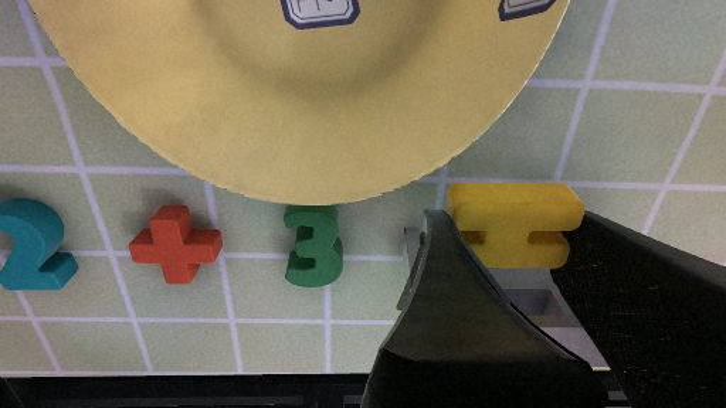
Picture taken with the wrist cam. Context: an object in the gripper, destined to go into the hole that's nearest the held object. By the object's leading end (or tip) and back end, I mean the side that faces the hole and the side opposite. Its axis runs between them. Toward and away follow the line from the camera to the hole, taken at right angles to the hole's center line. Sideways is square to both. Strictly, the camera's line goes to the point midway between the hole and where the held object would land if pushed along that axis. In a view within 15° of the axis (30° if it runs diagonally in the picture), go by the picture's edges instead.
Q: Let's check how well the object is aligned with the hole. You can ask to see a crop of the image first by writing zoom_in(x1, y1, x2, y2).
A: zoom_in(370, 118, 660, 408)
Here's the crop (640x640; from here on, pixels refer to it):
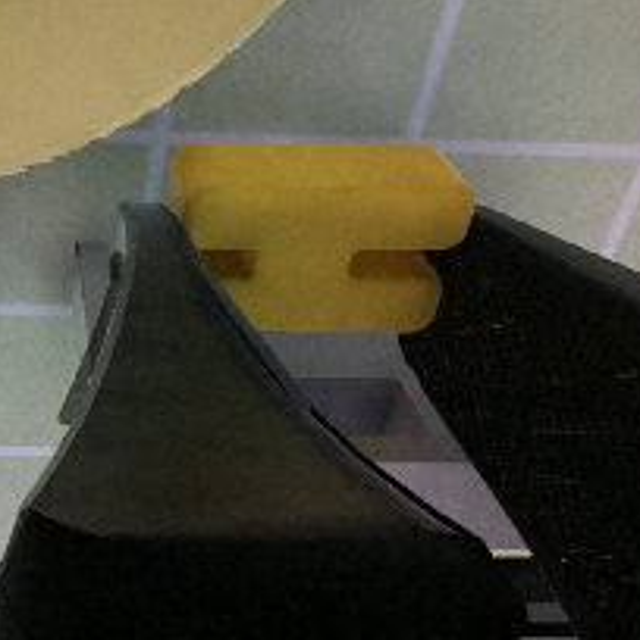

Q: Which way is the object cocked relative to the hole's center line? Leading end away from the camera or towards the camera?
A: away

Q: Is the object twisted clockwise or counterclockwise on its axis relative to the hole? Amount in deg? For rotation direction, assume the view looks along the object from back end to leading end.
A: 0°

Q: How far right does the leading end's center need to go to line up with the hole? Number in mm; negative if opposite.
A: 3.5

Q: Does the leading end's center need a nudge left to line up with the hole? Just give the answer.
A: no

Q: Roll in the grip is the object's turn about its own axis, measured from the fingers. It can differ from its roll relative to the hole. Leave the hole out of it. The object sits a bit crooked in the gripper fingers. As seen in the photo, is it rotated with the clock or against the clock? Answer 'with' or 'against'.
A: with

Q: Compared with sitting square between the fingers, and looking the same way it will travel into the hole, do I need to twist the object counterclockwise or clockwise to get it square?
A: counterclockwise

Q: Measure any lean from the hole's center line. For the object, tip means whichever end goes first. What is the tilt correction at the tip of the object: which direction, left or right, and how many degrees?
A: Right, 3°

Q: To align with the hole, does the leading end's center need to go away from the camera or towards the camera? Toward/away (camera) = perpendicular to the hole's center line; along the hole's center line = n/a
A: away

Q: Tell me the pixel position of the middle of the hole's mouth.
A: [292, 405]

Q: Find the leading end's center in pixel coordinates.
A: [284, 306]

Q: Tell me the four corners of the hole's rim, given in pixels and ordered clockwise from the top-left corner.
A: [165, 377], [397, 377], [433, 435], [179, 435]

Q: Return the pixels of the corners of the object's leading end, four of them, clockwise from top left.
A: [154, 279], [393, 281], [427, 335], [167, 333]

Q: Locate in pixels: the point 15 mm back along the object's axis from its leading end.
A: [307, 215]

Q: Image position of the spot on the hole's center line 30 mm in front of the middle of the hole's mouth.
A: [329, 229]

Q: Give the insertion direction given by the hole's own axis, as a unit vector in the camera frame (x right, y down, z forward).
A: [0.02, 0.88, 0.48]

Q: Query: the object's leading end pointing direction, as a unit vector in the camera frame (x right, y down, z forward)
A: [0.01, 0.84, 0.55]

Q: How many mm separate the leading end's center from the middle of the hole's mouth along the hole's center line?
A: 18.6 mm

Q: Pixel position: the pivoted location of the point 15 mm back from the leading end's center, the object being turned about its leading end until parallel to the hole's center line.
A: [302, 209]

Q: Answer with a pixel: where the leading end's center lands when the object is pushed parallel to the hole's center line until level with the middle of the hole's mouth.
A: [265, 410]
